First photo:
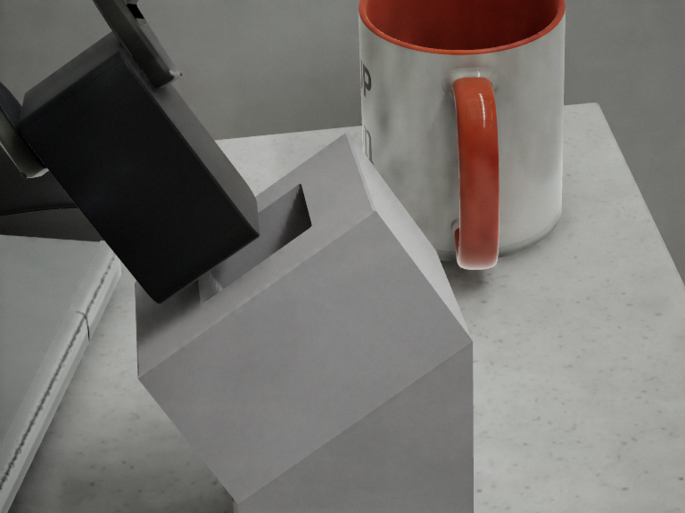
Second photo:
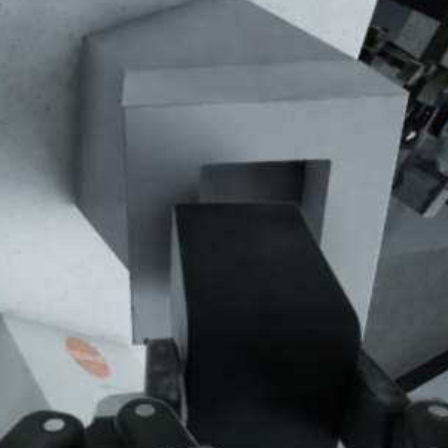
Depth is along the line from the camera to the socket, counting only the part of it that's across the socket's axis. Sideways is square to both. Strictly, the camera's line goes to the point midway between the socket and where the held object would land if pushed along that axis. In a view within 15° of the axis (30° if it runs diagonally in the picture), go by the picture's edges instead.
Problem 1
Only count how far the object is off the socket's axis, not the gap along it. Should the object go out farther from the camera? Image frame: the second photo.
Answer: No

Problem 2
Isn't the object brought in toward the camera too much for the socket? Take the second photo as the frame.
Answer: No

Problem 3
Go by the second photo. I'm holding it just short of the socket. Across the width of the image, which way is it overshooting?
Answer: To the left.

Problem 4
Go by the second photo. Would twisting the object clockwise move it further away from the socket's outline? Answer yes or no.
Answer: Yes
